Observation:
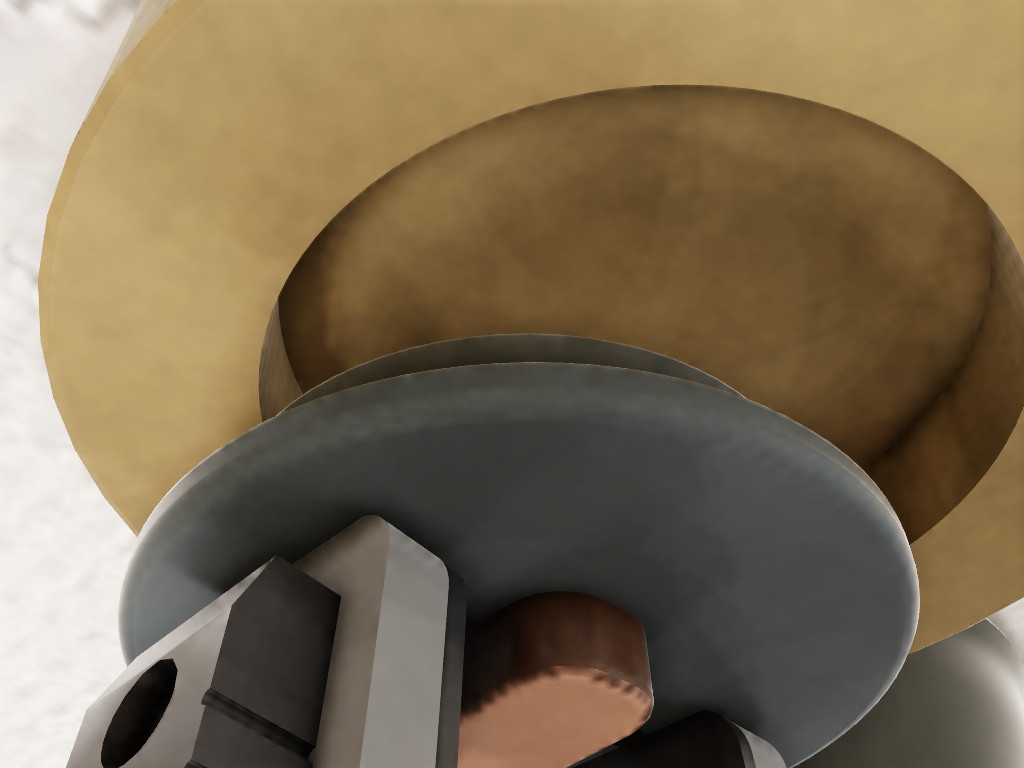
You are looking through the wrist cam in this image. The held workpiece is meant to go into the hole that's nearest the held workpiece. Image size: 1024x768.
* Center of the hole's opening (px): (640, 423)
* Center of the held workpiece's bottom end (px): (516, 541)
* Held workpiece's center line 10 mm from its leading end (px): (520, 643)
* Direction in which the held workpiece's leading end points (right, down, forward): [-0.03, -0.71, 0.70]
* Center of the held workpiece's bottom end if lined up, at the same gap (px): (650, 498)
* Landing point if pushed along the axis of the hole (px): (515, 466)

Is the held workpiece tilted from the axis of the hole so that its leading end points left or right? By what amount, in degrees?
1° left

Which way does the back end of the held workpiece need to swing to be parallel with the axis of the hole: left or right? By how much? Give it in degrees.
1° left

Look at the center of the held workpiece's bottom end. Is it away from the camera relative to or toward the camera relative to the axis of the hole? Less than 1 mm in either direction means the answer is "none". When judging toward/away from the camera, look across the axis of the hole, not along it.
Away

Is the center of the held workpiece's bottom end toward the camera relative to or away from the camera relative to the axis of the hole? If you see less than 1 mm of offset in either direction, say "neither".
Away

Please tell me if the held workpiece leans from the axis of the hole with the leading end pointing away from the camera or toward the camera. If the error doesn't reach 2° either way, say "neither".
neither
